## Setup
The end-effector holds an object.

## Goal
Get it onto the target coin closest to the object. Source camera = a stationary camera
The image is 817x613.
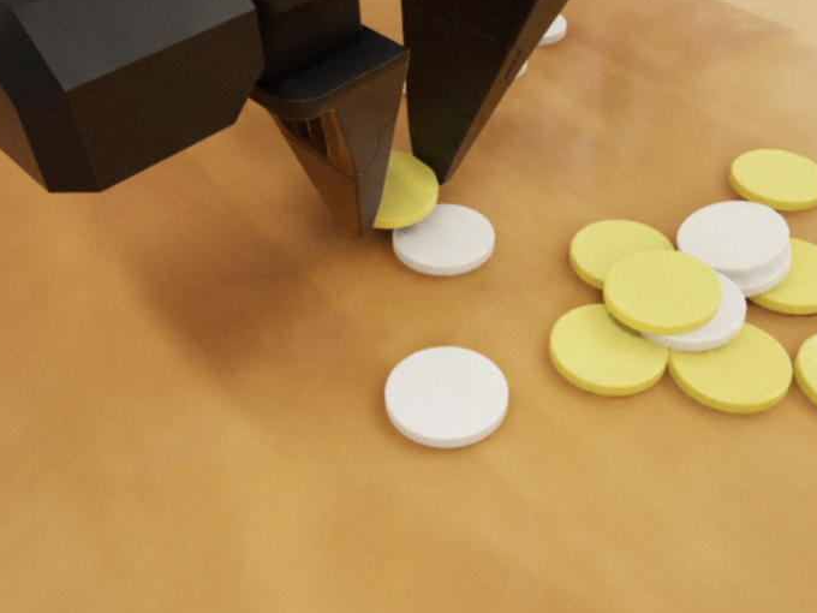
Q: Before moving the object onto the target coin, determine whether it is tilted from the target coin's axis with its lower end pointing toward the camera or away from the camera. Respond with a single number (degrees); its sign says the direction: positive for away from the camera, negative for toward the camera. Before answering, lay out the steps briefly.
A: If it were straight, the object would be seen about 55° from end-on
It's seen about 46° from end-on
Its tail end leans 55 - 46 = 9° toward the camera, so its lower end points away from the camera
So: 9

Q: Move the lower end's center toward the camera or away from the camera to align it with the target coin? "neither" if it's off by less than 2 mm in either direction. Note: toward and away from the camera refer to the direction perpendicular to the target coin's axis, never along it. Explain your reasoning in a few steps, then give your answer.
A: Lower end at [387, 192], target coin at [443, 233]
Gap along the axis ≈ 7.4 mm
Pushed straight on, it lands at [388, 214]
Its miss has a component of 20.4 px away from the camera
Scale that way ≈ 2.15 px/mm
Offset = 20.4 / 2.15 = 9.5 mm
So: toward
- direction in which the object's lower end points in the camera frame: [-0.06, 0.65, 0.76]
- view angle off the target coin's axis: 52°
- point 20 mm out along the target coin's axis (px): [443, 173]
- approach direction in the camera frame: [0.00, 0.75, 0.66]
